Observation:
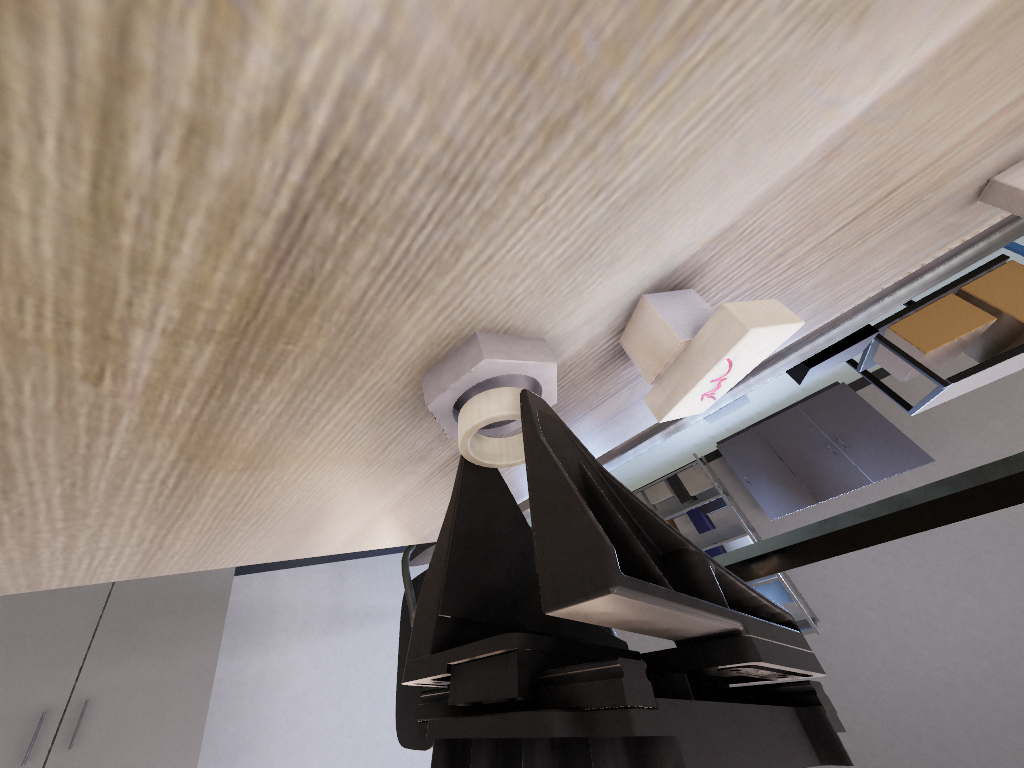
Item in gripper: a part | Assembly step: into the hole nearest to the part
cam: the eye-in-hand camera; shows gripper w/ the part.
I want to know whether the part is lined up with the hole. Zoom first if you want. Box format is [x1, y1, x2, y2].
[410, 340, 600, 530]
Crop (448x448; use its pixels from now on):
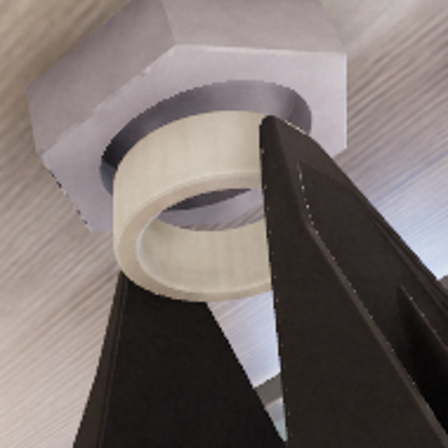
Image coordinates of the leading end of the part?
(219, 183)
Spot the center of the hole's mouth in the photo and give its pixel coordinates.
(209, 152)
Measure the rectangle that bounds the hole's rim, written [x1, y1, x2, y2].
[99, 80, 312, 210]
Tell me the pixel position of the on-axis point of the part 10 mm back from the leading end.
(225, 224)
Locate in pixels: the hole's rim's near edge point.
(188, 89)
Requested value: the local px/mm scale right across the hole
4.8
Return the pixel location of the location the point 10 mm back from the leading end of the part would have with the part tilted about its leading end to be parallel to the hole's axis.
(234, 226)
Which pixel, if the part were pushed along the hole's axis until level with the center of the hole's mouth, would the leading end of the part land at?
(209, 152)
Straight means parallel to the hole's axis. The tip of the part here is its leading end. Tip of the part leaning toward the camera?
No
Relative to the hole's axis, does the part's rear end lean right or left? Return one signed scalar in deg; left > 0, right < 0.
8.5
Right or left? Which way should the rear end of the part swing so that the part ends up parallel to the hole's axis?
Right
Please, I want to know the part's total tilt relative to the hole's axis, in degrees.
12.8°
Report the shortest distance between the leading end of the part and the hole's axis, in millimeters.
0.0 mm
